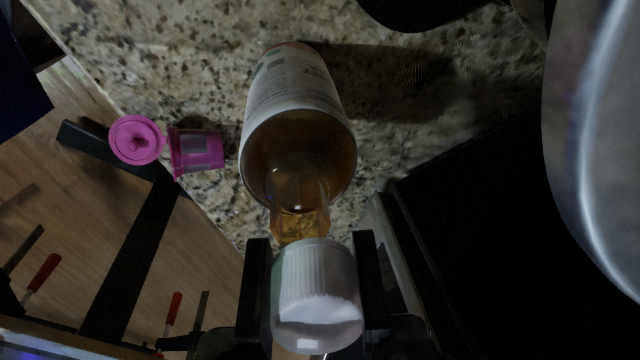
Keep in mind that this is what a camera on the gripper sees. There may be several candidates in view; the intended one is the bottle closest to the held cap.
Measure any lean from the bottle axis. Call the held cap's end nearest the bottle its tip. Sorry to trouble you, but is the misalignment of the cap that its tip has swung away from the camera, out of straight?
No

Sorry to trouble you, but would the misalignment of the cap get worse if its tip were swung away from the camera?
No

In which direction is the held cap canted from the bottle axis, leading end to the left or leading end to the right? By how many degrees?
0.0 deg

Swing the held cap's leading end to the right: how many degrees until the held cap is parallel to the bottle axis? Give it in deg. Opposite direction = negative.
0.0
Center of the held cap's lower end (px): [313, 268]
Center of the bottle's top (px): [300, 227]
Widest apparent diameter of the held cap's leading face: 84 px
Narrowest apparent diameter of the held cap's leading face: 58 px
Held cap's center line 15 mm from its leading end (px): [317, 303]
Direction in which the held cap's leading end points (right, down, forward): [-0.10, -0.57, 0.82]
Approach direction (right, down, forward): [-0.10, -0.53, 0.84]
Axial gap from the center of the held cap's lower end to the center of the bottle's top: 24.6 mm
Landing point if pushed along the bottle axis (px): [308, 225]
